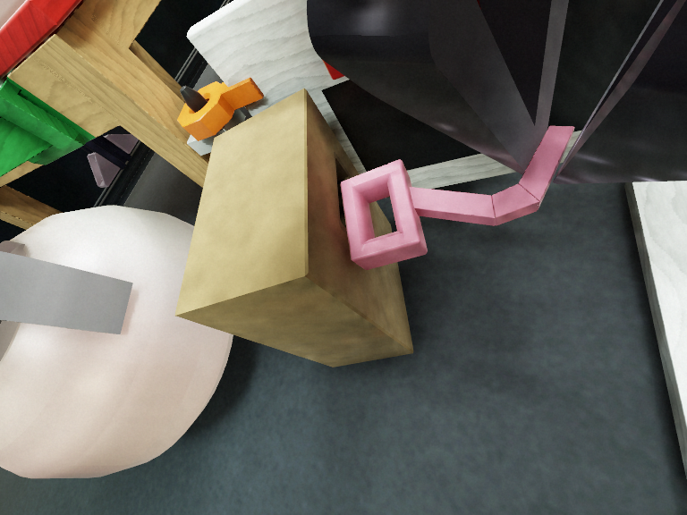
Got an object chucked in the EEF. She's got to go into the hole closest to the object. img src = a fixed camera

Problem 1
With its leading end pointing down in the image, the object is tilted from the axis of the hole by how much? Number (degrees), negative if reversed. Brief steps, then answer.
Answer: Leading end at (351, 226)
50 mm back along its center line: (511, 173)
If it were straight, that would be at (510, 170)
The difference has a component of 3.1 px down in the image
At about 3.54 px/mm, that's 3.1 / 3.54 = 0.9 mm
Its rear end leans asin(0.9 / 50) = 1° that way, so its leading end points up in the image
Answer: -1
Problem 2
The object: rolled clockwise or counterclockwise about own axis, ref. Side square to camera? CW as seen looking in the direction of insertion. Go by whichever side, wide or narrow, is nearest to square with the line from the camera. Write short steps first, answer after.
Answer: Across its leading end, its midline runs from (346, 189) to (357, 267)
Square to the camera, that would run from (337, 183) to (364, 267)
So it's rolled about 29° clockwise
Answer: clockwise
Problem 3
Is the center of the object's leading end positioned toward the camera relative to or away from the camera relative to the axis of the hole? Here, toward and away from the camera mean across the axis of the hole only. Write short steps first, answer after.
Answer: Leading end at (351, 226), hole at (345, 197)
Gap along the axis ≈ 1.7 mm
Pushed straight in, it lands at (347, 227)
Its miss has a component of 8.9 px toward the camera
Scale that way ≈ 0.84 px/mm
Offset = 8.9 / 0.84 = 10.6 mm
Answer: toward
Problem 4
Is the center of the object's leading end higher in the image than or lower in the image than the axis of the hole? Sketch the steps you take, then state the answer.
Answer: Leading end at (351, 226), hole at (345, 197)
Gap along the axis ≈ 1.7 mm
Pushed straight in, it lands at (347, 227)
Its miss has a component of 29.0 px down in the image
Scale that way ≈ 2.83 px/mm
Offset = 29.0 / 2.83 = 10.2 mm
Answer: lower
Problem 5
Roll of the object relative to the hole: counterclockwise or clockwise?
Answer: counterclockwise
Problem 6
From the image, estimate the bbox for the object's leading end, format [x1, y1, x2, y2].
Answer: [338, 180, 364, 271]
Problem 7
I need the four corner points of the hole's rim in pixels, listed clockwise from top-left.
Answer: (335, 156), (349, 178), (356, 240), (340, 221)
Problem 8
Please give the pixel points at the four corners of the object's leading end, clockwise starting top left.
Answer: (338, 180), (352, 197), (364, 271), (350, 261)
